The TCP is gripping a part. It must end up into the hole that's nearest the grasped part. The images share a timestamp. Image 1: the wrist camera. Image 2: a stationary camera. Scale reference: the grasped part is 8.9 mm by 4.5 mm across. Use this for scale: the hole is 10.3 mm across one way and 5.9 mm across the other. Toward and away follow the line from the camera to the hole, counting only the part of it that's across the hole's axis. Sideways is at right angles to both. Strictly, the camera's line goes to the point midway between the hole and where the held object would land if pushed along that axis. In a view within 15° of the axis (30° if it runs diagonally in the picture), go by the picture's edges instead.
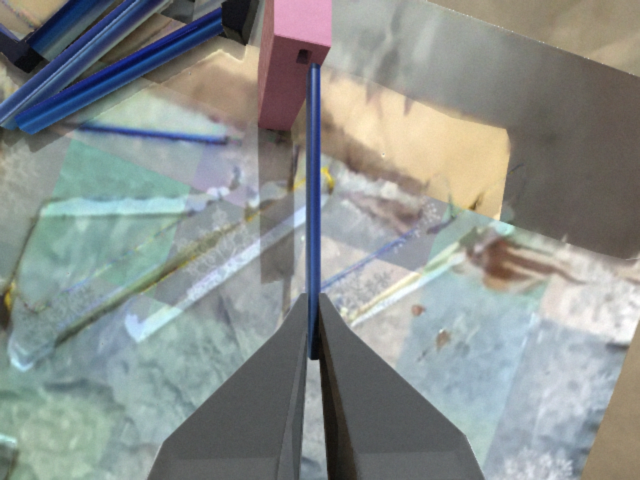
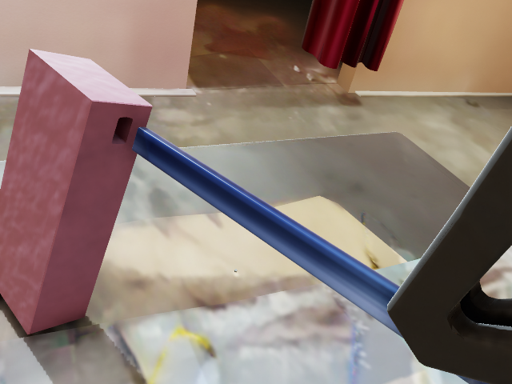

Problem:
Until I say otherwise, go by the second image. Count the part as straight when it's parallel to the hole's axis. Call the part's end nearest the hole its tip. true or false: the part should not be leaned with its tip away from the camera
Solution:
true
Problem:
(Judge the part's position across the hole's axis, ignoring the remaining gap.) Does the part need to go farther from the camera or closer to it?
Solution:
Closer to the camera, by 4 mm.
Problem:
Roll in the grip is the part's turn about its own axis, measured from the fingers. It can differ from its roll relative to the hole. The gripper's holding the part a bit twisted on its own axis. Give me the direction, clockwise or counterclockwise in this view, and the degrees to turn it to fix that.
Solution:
Counterclockwise, 18°
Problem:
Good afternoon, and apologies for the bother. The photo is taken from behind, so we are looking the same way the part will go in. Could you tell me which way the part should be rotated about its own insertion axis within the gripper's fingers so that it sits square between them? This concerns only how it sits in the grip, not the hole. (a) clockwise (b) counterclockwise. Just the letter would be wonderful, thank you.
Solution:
b
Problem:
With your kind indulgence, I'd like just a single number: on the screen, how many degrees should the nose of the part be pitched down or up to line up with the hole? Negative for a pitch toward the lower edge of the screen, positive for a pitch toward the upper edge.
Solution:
+4°
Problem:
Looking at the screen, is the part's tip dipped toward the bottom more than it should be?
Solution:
Yes
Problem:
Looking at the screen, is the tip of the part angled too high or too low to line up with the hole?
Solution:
Too low
